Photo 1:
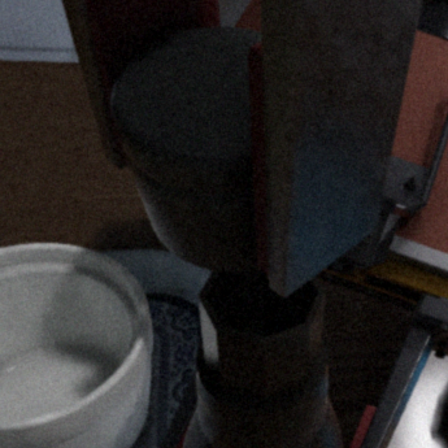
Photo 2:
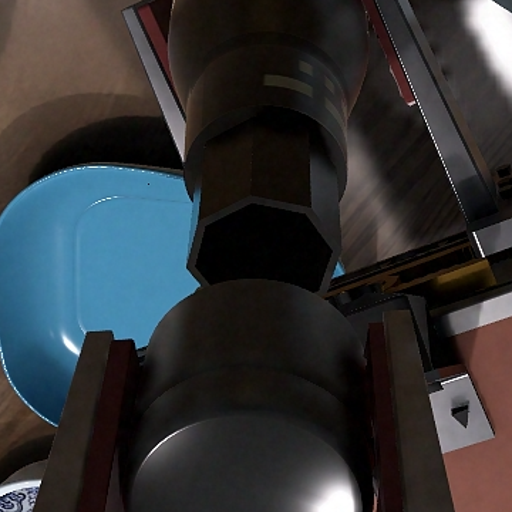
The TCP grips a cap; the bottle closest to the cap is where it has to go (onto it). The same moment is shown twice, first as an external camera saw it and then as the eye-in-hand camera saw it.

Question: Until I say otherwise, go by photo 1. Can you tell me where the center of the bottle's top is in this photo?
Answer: [263, 293]
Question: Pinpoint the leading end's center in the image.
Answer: [243, 199]
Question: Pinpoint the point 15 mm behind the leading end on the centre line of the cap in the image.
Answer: [230, 141]
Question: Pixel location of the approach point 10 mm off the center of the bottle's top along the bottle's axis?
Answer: [262, 263]
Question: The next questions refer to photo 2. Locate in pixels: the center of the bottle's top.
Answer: [263, 258]
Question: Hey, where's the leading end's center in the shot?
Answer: [255, 374]
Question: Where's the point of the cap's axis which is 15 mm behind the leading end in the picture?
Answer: [250, 443]
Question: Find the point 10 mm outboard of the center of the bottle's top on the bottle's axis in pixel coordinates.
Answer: [262, 298]
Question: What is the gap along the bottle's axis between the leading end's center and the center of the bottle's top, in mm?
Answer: 31.3
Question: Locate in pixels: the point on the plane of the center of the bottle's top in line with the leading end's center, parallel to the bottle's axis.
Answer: [259, 237]
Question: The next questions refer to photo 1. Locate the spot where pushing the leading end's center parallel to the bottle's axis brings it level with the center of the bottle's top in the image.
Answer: [247, 305]
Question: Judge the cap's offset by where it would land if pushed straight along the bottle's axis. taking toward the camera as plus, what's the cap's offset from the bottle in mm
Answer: +3.1 mm
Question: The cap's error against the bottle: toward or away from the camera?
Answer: Toward
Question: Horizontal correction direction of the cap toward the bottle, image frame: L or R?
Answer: R
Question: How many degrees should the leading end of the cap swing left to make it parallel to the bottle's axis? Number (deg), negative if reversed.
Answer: 6.5
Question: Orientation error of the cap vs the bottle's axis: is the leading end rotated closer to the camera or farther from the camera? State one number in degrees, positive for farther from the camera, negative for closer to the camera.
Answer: 5.8
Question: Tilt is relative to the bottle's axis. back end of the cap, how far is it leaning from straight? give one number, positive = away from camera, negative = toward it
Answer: -5.8°
